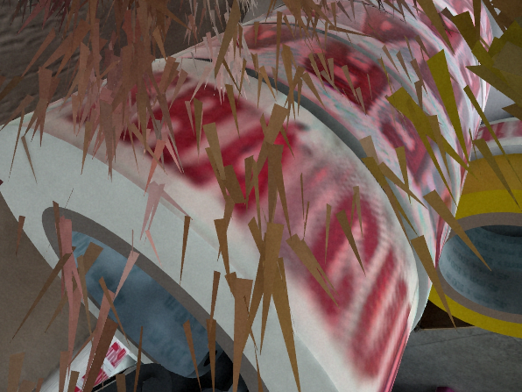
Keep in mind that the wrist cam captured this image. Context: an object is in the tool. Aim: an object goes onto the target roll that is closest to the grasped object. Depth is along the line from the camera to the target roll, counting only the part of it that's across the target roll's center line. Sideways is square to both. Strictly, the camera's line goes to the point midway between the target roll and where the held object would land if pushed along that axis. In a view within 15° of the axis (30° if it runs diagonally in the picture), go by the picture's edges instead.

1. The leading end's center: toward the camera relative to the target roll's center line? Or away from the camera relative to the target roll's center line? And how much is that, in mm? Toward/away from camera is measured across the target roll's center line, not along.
toward, 6.2 mm
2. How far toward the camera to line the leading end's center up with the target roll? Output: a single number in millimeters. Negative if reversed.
-6.2
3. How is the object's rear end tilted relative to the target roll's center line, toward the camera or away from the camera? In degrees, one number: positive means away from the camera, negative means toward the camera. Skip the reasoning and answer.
1.0
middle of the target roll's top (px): (234, 238)
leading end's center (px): (226, 240)
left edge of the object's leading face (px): (100, 125)
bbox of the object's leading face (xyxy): [101, 56, 417, 361]
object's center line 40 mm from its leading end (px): (155, 319)
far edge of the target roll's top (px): (190, 286)
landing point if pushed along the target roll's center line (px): (236, 229)
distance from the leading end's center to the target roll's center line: 6.4 mm
